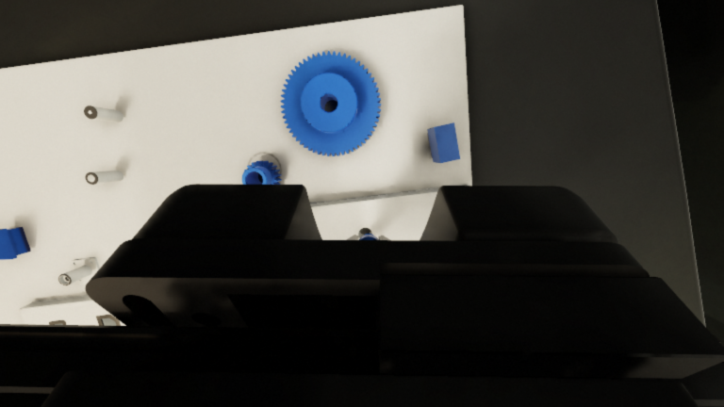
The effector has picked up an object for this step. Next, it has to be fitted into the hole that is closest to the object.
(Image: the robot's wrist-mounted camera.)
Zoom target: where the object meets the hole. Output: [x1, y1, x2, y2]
[320, 200, 420, 300]
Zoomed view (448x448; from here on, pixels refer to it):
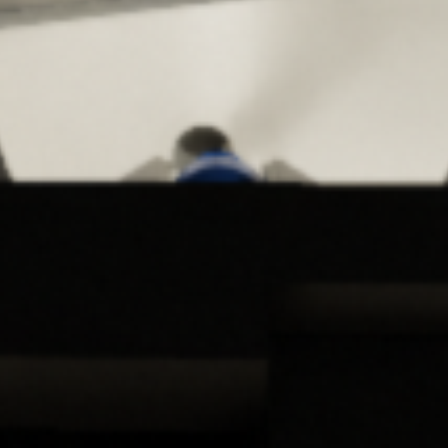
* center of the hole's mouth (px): (203, 155)
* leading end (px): (218, 178)
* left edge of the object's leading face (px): (188, 179)
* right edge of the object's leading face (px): (247, 176)
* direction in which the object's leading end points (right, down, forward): [0.03, -0.05, 1.00]
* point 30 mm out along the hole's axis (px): (206, 228)
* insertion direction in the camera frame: [0.00, -0.19, 0.98]
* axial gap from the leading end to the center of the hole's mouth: 8.5 mm
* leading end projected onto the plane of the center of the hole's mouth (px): (216, 160)
